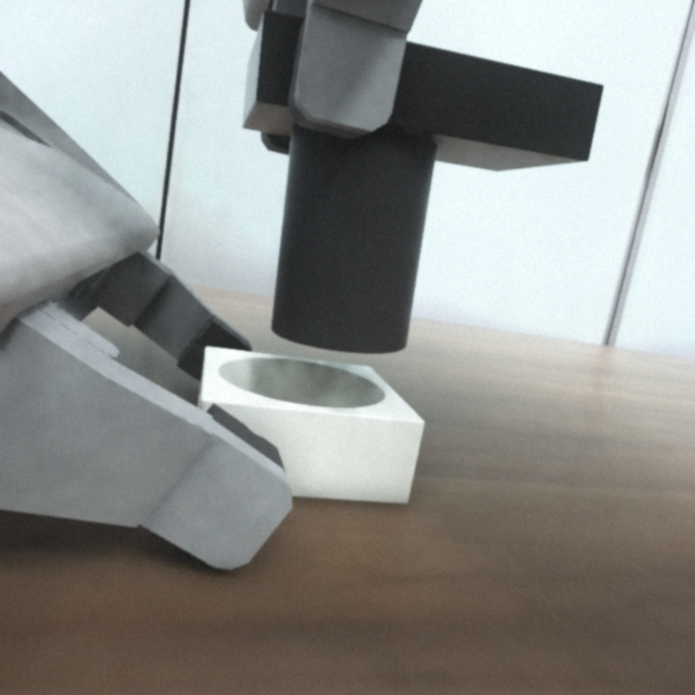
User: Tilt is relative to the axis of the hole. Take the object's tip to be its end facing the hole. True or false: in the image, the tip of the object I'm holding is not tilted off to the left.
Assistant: True
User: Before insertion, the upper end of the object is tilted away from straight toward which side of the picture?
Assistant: Left
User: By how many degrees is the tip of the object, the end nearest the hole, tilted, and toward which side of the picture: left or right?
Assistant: 3° to the right
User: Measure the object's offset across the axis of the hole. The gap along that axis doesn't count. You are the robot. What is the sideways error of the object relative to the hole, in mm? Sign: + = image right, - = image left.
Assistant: +7.2 mm
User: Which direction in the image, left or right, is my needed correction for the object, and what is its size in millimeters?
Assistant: Left, 7.2 mm
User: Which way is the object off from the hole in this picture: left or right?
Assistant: right
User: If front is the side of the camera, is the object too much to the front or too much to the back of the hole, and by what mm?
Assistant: Too much to the back, 13.4 mm.
